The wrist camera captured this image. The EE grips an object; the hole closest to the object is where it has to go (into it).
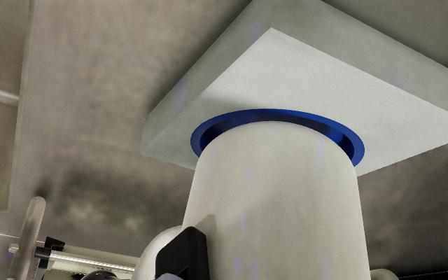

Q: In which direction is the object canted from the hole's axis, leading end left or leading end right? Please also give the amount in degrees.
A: Right, 1°

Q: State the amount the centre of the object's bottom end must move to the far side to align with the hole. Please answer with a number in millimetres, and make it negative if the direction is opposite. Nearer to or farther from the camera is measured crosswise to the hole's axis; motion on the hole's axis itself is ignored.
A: 5

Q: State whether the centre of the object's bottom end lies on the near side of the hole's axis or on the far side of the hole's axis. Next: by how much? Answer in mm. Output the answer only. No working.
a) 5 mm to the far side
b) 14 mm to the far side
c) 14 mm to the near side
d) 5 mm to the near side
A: d

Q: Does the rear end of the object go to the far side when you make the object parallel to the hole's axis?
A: Yes

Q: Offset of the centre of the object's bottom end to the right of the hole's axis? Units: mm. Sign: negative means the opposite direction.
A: 0
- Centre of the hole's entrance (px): (275, 151)
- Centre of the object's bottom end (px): (274, 178)
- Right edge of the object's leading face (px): (351, 184)
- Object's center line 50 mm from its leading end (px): (267, 257)
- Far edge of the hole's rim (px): (273, 179)
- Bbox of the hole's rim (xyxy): [199, 114, 354, 179]
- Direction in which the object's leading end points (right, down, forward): [0.15, -0.65, 0.75]
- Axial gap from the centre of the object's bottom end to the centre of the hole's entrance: 18 mm
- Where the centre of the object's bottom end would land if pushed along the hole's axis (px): (276, 148)
